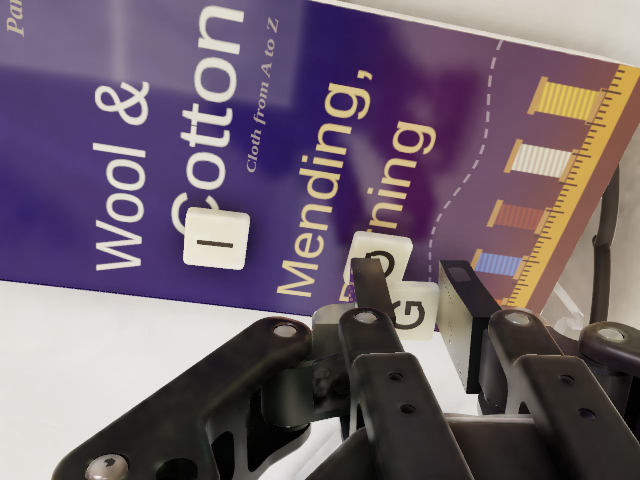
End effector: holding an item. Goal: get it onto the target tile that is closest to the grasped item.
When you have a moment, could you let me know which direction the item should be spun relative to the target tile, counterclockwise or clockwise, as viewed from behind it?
Clockwise
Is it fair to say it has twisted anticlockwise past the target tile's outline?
Yes
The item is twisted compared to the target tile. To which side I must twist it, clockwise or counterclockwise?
Clockwise
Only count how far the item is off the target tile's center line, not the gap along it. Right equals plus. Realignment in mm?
-4 mm
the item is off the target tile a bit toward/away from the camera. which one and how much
away, 7 mm
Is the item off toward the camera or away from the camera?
away from the camera
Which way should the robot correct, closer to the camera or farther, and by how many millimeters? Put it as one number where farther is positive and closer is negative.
-7 mm
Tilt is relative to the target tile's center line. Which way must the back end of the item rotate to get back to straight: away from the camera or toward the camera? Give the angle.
Away from the camera, 8°
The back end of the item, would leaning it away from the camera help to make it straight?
Yes
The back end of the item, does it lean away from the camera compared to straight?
No
